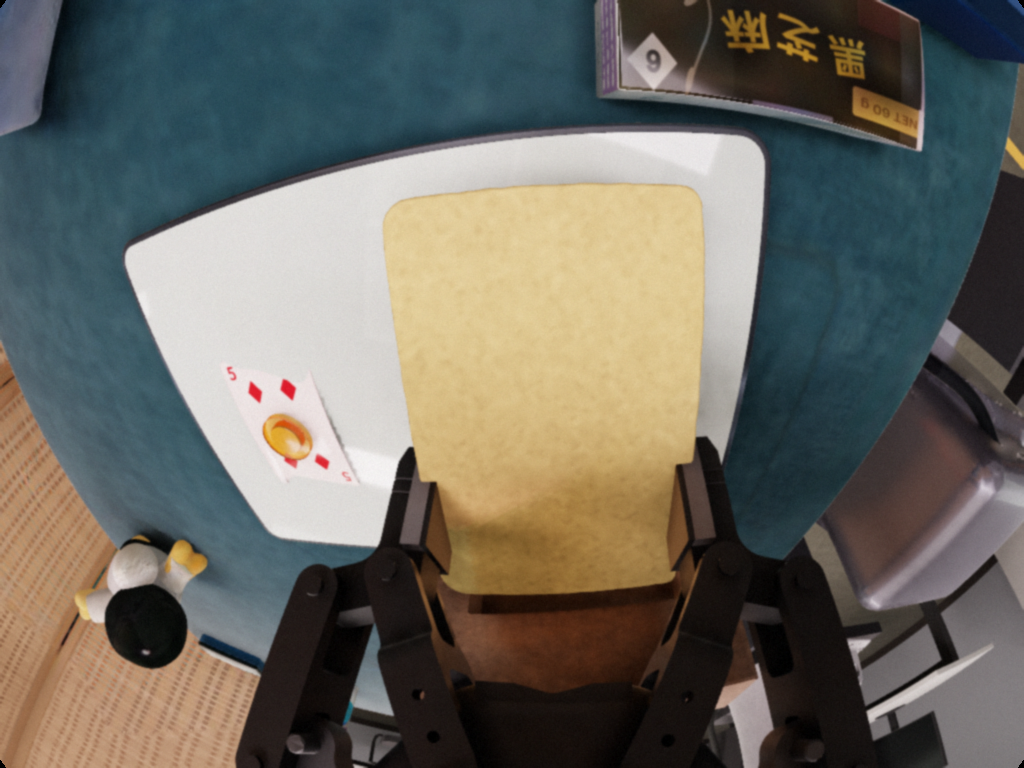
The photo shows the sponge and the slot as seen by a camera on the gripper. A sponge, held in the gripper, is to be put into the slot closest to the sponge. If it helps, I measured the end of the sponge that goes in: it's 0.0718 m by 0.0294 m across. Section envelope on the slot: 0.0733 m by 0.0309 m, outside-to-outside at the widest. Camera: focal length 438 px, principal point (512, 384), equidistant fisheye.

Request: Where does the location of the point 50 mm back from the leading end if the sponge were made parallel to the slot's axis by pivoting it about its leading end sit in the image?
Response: (556, 451)
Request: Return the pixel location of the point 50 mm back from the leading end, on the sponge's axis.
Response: (557, 427)
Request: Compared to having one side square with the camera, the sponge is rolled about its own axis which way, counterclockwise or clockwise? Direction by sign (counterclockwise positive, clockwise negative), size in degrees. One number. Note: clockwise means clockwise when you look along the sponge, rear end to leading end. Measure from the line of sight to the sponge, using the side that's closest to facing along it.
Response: 1
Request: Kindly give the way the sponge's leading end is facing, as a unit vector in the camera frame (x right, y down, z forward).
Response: [0.08, 0.92, 0.37]
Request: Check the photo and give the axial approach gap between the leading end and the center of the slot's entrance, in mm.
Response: 5 mm
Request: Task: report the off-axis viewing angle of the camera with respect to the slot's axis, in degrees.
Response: 31 degrees
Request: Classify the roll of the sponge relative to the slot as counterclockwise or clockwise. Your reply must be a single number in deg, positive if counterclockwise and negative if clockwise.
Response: -1
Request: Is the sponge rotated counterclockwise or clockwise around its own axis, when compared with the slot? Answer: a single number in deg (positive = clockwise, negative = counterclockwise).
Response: 1
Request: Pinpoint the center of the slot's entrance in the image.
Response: (579, 569)
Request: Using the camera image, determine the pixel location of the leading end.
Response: (561, 561)
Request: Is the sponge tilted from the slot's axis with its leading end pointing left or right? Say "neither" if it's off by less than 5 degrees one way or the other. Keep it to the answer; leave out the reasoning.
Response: neither
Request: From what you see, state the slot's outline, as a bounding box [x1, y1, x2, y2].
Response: [467, 522, 695, 614]
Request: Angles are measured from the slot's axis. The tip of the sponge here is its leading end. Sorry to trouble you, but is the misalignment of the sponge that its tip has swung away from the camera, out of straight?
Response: No
